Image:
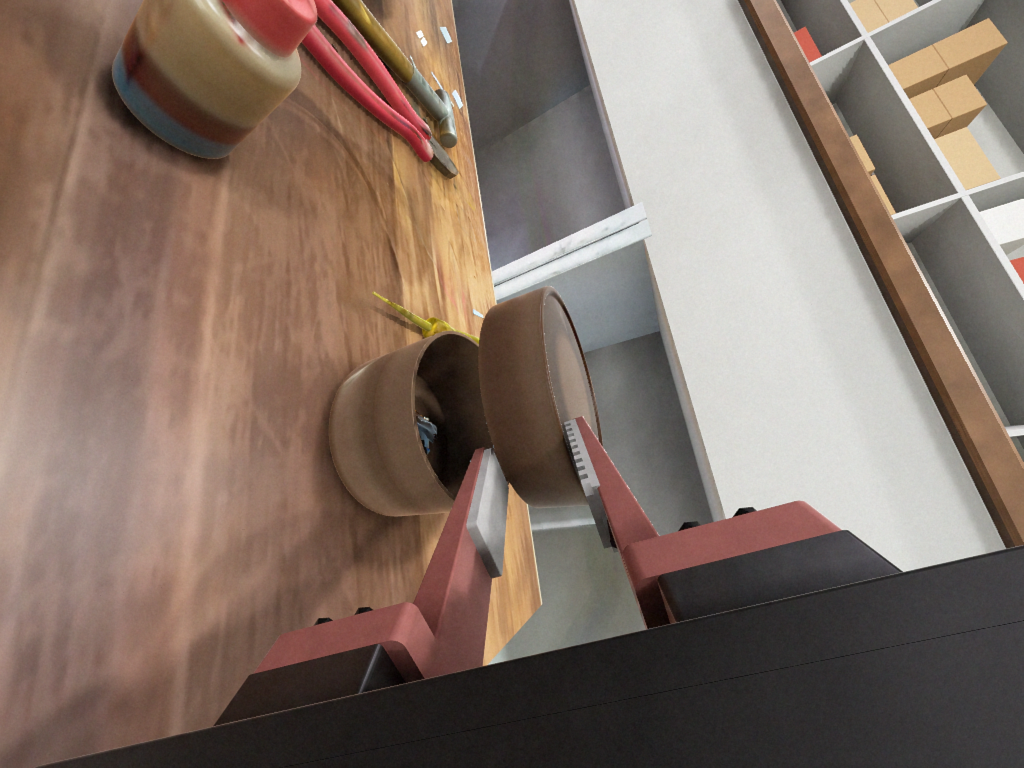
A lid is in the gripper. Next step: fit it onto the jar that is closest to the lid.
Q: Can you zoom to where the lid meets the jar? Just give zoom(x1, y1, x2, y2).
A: zoom(300, 160, 720, 580)
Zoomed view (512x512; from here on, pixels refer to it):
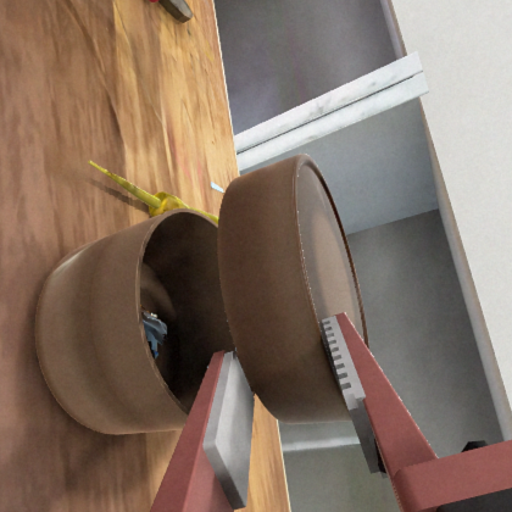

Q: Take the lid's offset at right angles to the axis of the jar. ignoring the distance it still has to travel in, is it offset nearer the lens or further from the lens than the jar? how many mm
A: nearer the lens, 6.1 mm

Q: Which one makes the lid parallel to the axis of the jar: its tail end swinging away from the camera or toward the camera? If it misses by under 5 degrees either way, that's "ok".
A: ok

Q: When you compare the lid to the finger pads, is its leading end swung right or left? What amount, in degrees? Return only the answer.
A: Left, 76 degrees

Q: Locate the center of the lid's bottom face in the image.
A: (277, 295)

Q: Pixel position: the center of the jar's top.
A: (213, 311)

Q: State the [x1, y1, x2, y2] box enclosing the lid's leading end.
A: [216, 176, 315, 424]

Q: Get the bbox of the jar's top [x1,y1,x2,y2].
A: [136, 207, 263, 426]

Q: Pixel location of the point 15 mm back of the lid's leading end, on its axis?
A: (313, 287)

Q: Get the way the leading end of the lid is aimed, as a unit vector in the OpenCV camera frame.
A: [-0.91, 0.22, 0.36]

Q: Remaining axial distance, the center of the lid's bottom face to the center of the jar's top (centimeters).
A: 3.43 cm

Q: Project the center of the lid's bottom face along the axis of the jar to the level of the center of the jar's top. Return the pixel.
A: (206, 312)

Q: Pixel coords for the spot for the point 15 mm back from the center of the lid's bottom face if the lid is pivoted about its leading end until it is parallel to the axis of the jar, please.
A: (312, 286)
